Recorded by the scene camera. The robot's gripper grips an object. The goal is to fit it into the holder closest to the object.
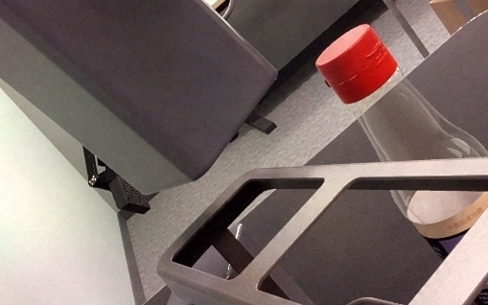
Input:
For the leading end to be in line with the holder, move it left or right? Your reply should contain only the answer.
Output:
Left
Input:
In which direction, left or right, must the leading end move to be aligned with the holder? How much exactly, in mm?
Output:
9.9 mm left
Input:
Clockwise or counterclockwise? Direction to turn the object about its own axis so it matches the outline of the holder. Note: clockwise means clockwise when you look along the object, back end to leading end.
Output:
Clockwise
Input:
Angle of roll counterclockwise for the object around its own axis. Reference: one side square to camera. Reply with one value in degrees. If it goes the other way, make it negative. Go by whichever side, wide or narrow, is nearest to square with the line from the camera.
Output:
21
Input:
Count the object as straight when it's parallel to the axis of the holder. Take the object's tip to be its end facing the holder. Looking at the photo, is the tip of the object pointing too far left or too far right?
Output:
It's pointing too far right.
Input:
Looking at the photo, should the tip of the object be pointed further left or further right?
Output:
It should be pointed further left.
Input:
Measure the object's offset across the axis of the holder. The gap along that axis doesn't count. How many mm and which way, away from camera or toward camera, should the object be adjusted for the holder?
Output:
10.9 mm away from the camera.
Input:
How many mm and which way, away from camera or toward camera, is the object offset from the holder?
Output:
10.9 mm toward the camera.
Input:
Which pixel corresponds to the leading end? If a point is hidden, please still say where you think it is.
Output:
(207, 138)
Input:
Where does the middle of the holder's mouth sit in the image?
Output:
(241, 223)
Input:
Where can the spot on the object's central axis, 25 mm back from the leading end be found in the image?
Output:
(147, 86)
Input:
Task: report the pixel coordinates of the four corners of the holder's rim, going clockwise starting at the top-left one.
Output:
(247, 178), (329, 178), (233, 283), (168, 260)
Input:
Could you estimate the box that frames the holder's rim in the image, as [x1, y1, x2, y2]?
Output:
[168, 178, 329, 283]
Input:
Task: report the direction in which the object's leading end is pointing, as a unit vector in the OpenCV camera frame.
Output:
[0.73, 0.63, 0.26]
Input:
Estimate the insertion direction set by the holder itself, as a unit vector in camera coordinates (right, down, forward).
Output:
[0.63, 0.72, 0.28]
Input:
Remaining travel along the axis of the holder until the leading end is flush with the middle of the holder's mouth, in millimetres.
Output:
33.1 mm
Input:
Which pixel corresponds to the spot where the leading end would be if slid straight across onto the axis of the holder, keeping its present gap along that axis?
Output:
(180, 153)
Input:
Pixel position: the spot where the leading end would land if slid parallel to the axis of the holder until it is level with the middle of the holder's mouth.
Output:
(270, 212)
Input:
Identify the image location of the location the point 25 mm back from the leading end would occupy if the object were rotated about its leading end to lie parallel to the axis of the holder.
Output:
(155, 78)
